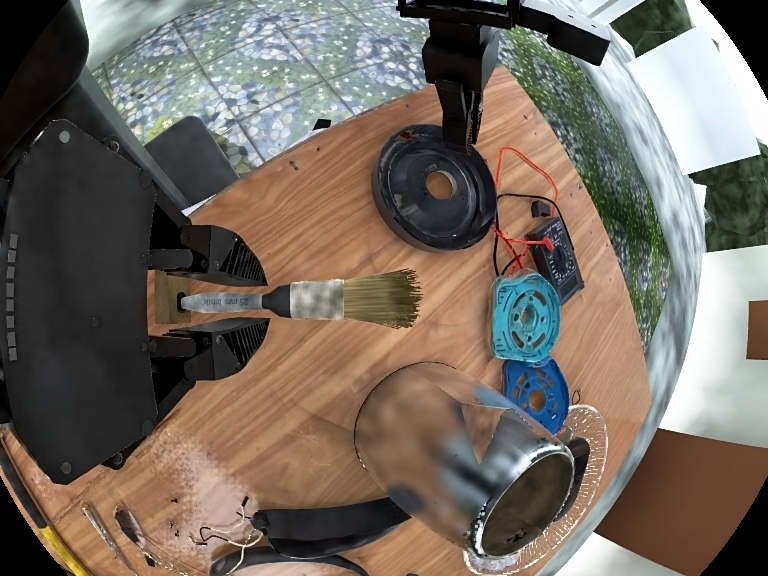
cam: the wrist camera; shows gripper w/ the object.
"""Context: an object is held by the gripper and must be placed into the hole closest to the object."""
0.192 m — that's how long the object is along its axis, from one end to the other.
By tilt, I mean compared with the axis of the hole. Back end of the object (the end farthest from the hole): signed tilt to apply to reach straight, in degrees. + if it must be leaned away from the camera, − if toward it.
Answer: 6°
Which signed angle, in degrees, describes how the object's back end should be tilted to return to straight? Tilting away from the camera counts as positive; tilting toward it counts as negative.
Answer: +6°
